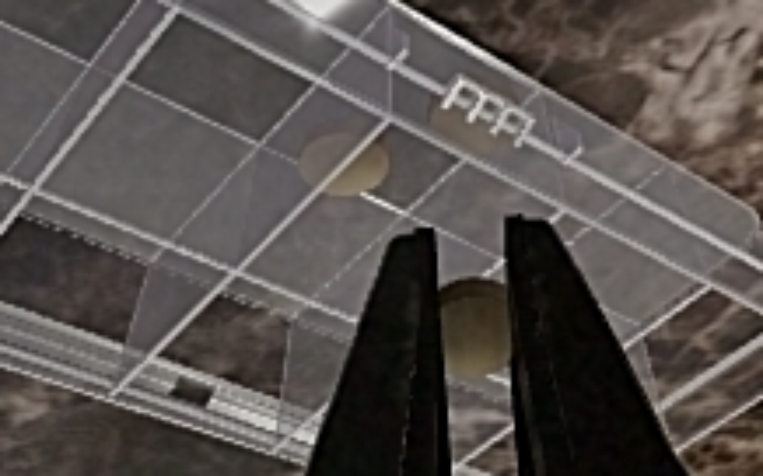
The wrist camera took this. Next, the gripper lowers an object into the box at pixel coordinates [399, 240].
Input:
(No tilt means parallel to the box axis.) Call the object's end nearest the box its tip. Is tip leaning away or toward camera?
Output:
away
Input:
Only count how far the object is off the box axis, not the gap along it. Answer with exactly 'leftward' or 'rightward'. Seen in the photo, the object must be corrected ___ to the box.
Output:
leftward
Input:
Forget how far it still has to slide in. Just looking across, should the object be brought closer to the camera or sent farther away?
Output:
closer
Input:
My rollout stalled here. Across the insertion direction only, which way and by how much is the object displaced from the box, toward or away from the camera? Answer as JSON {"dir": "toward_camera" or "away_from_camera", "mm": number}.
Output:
{"dir": "away_from_camera", "mm": 10}
